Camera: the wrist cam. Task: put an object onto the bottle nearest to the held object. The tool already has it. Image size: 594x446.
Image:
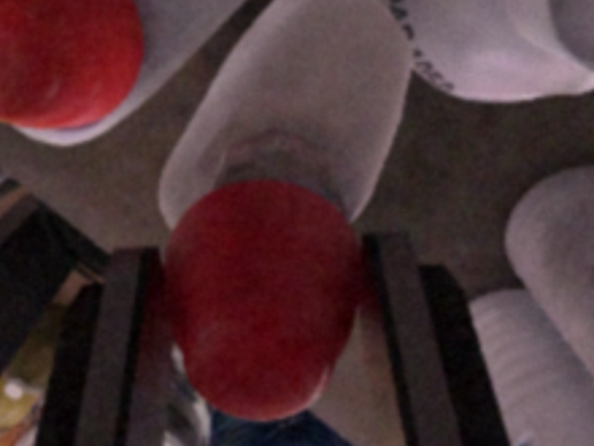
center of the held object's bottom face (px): (263, 270)
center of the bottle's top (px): (274, 212)
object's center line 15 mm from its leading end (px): (260, 316)
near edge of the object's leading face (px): (267, 177)
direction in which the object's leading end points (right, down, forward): [0.05, -0.37, 0.93]
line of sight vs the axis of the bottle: 22.4 degrees
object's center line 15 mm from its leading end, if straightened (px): (260, 316)
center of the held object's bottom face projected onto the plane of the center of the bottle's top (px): (265, 236)
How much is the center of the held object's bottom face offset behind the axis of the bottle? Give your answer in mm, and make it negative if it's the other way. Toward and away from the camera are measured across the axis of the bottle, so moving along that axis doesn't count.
5.2
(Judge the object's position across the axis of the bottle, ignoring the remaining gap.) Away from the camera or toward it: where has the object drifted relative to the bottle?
Away from it
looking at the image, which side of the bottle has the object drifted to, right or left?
left
